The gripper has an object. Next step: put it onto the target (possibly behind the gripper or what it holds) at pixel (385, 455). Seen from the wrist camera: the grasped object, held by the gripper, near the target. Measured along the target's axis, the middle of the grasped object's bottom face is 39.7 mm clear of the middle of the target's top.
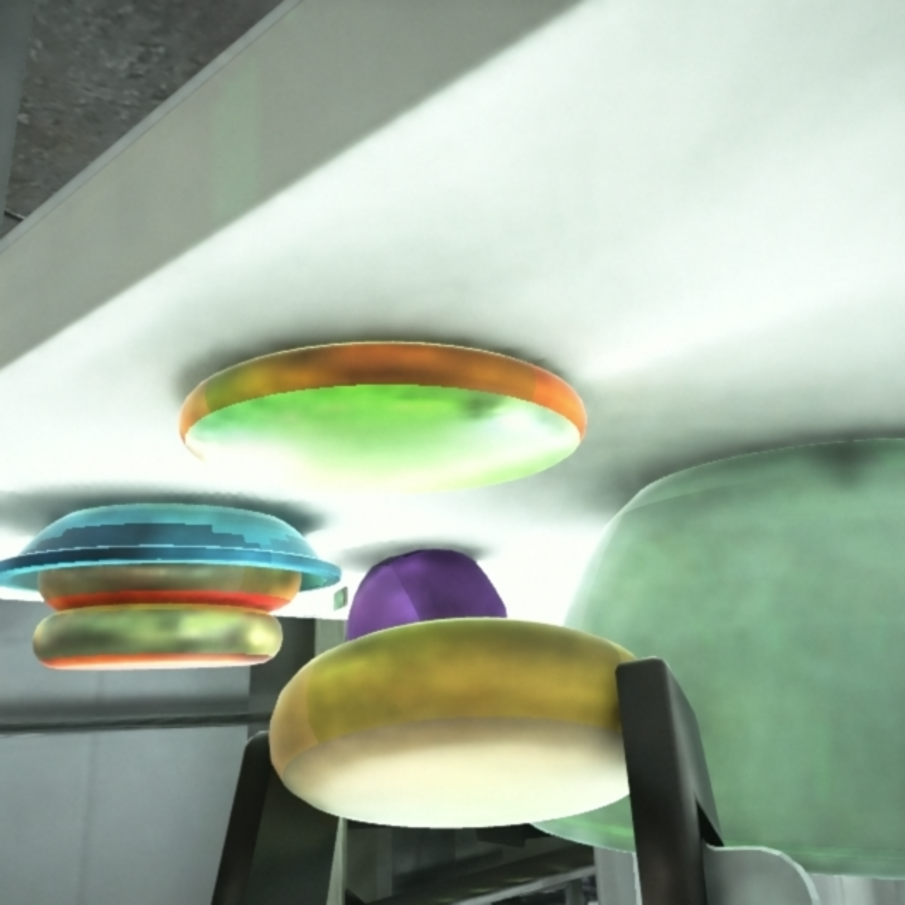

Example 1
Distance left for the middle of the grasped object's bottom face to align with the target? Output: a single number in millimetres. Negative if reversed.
14
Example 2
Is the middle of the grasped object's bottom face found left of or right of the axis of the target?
right
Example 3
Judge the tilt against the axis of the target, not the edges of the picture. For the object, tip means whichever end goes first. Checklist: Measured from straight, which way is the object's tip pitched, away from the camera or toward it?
The tip is pitched 20° away from the camera.
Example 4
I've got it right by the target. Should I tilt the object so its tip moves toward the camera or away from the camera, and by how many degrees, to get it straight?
Tip toward the camera, 20°
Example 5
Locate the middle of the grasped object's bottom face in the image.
[466, 677]
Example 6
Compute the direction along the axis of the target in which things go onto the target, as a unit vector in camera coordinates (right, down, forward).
[-0.03, -0.96, 0.27]
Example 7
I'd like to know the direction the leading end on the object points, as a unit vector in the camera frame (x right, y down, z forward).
[-0.04, -0.81, 0.59]
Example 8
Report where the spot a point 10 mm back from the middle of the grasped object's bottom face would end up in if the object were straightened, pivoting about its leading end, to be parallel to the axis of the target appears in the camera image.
[468, 739]
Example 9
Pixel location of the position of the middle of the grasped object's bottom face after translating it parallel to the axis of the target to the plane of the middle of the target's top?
[459, 453]
